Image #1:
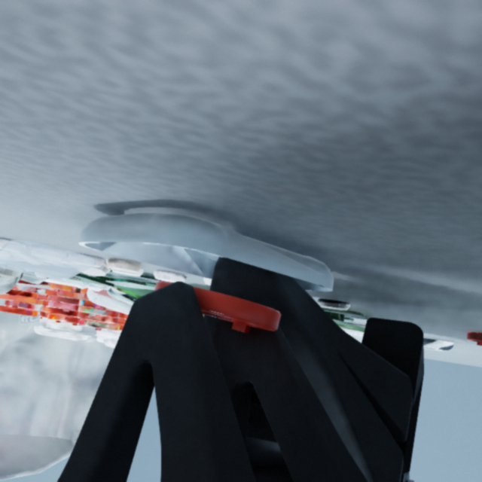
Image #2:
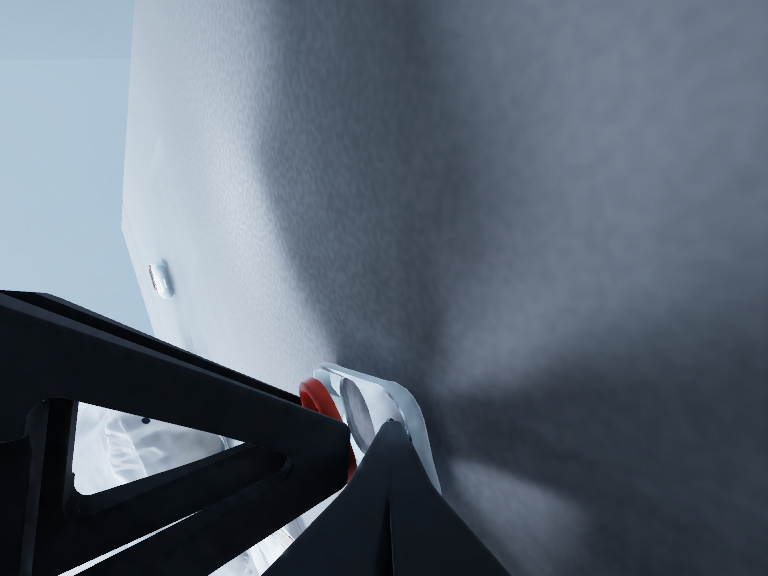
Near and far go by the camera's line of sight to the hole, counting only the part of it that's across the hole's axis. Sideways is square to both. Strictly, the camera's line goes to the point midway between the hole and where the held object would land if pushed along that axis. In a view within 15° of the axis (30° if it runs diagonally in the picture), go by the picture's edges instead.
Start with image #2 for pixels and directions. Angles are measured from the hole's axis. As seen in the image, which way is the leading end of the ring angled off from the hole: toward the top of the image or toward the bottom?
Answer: top
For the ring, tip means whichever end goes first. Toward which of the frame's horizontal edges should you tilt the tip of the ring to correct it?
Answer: Toward the bottom edge
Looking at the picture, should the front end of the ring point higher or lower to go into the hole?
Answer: lower
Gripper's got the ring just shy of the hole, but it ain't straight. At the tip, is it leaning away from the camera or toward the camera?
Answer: Toward
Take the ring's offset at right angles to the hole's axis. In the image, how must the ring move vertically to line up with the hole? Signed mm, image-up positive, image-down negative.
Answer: -5 mm
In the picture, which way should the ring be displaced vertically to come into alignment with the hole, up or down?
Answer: Down
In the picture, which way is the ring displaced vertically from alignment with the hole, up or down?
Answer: Up
